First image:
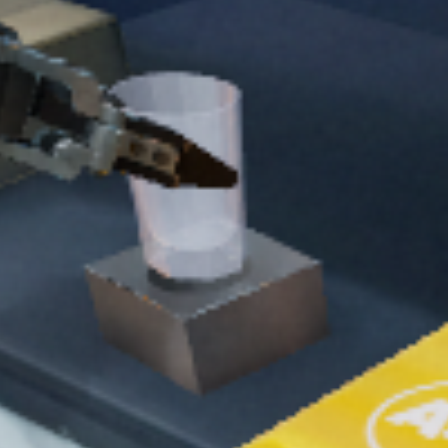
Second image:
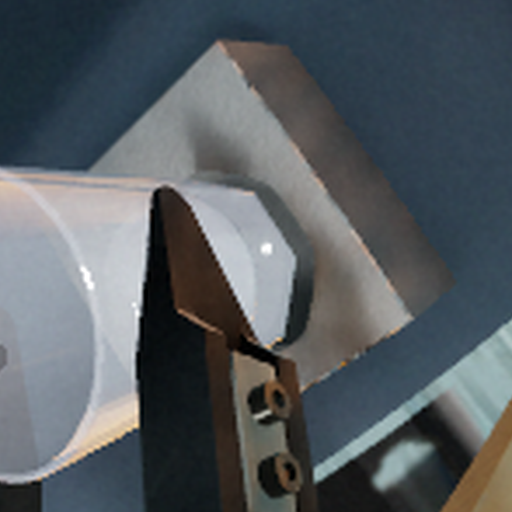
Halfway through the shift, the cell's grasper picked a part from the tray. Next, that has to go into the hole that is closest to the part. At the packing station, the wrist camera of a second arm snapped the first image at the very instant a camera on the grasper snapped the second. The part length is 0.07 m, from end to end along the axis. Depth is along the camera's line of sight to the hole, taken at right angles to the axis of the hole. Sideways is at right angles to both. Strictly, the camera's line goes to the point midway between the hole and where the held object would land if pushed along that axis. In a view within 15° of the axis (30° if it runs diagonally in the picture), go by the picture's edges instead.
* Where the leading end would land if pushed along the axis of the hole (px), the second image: (223, 271)
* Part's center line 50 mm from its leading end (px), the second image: (62, 309)
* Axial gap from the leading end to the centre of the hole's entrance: 3.5 mm
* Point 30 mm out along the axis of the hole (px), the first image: (185, 201)
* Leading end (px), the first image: (198, 261)
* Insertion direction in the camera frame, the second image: [0.64, -0.07, 0.77]
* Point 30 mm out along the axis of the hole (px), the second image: (145, 300)
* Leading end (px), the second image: (215, 274)
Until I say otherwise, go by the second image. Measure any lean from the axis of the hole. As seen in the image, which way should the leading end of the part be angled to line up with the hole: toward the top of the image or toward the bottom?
top
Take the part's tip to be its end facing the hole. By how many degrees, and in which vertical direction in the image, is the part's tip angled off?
4° down
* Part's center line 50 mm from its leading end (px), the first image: (181, 144)
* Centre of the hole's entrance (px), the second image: (223, 272)
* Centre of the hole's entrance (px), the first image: (199, 269)
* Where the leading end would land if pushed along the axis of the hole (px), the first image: (200, 269)
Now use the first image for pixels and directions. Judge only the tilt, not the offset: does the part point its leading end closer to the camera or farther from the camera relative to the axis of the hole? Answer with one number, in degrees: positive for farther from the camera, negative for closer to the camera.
-1
